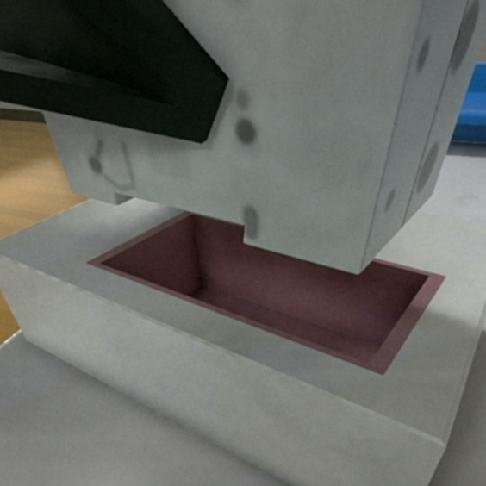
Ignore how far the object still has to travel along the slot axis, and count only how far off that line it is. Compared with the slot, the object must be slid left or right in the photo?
Right

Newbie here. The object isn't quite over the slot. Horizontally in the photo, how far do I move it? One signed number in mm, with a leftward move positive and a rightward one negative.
-3.2 mm

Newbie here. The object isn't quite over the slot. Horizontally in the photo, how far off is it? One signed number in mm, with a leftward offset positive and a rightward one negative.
+3.2 mm

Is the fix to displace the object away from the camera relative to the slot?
Yes

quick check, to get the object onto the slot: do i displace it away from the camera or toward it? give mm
away from the camera, 8.4 mm

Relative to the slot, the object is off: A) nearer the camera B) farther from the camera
A
